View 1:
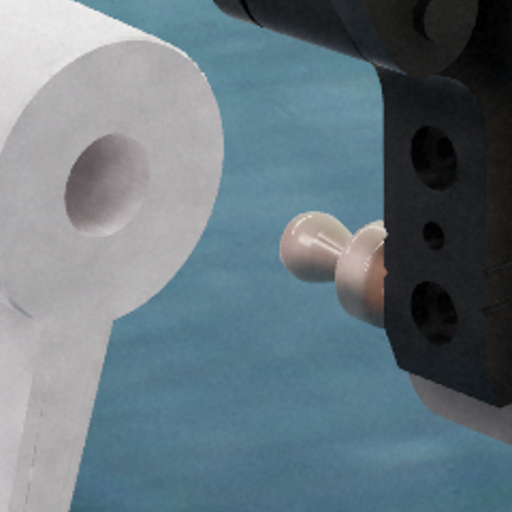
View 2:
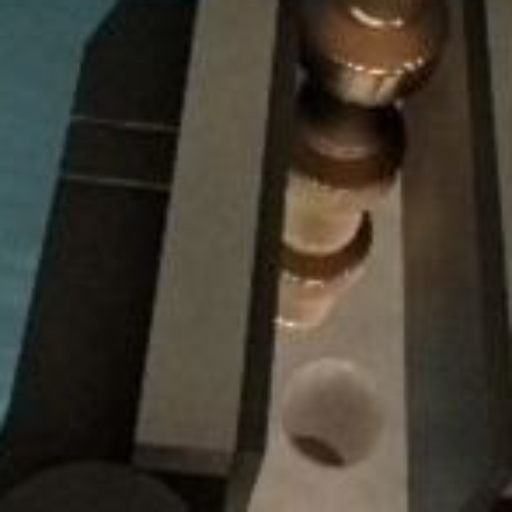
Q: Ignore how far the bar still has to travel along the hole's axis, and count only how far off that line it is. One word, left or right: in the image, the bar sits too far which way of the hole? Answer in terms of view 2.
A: left

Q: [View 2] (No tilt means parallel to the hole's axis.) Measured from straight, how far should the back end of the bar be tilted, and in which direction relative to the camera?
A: 3°, away from the camera

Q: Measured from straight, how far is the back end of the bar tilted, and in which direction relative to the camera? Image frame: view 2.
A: 3°, toward the camera
